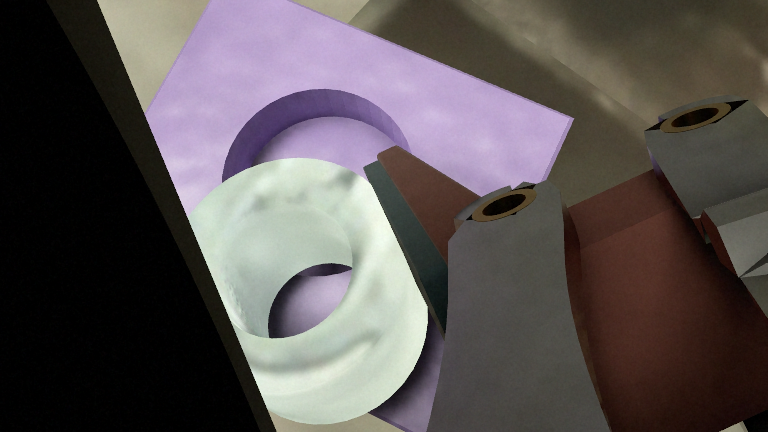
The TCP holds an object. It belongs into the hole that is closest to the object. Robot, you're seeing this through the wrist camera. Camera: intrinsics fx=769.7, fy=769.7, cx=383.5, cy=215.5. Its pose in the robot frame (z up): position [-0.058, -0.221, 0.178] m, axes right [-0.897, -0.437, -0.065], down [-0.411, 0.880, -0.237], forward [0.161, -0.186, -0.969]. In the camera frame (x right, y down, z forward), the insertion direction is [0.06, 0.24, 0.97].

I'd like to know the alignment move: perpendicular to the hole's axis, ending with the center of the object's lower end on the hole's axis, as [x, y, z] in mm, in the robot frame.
[16.5, -25.5, 0.0]
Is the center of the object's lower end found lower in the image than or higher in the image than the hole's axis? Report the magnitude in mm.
Lower, 30.1 mm
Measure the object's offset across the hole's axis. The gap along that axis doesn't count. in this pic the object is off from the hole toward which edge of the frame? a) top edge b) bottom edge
b
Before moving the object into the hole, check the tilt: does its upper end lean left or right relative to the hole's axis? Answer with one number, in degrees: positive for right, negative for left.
-6
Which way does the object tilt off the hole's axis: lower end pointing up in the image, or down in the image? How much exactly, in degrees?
Down, 10°
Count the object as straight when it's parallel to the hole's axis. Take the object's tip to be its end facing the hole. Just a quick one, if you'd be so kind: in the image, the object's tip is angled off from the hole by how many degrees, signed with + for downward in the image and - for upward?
+10°
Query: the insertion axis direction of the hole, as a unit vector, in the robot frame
[0.00, 0.00, -1.00]
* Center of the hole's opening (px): (317, 179)
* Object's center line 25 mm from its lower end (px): (286, 273)
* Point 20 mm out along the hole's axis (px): (301, 148)
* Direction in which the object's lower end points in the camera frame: [0.17, 0.41, 0.90]
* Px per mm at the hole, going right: 4.8
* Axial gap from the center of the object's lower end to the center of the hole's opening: 11.2 mm
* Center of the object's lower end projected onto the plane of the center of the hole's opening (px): (333, 325)
